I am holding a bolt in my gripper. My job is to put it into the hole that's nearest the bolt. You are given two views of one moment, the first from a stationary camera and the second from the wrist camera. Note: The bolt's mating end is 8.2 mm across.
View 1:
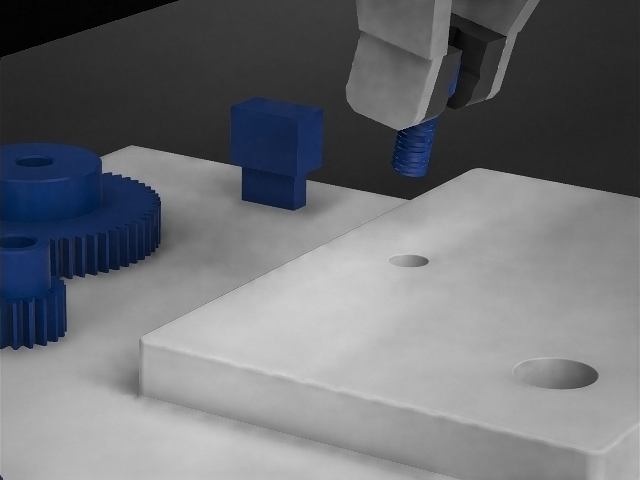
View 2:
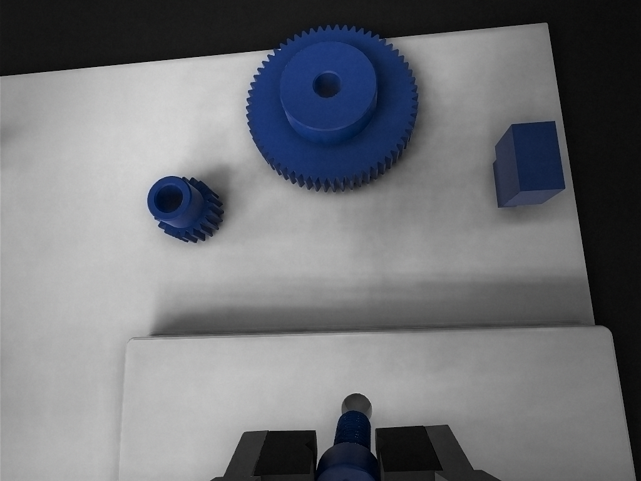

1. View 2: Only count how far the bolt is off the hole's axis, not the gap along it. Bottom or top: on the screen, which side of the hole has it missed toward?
top
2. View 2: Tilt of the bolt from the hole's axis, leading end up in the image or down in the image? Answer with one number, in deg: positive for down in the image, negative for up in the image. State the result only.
-12
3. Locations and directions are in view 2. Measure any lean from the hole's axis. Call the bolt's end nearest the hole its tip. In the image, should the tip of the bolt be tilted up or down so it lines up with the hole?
down
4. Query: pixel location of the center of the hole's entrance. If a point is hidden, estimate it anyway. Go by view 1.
(408, 260)
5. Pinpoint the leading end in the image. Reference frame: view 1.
(408, 168)
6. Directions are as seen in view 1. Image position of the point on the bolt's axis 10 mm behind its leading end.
(416, 128)
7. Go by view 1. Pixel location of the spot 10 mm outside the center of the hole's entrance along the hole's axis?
(409, 218)
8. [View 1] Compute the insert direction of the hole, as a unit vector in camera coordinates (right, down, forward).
[-0.02, 0.95, 0.32]
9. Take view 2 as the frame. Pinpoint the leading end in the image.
(354, 426)
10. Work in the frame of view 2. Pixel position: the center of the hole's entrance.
(356, 409)
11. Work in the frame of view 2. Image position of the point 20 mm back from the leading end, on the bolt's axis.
(349, 473)
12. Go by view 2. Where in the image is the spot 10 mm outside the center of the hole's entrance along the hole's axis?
(356, 417)
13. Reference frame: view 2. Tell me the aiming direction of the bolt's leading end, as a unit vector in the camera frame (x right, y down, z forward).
[0.13, -0.01, 0.99]
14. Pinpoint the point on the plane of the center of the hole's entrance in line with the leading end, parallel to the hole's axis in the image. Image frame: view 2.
(356, 407)
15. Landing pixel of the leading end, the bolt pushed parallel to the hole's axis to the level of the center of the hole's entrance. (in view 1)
(405, 260)
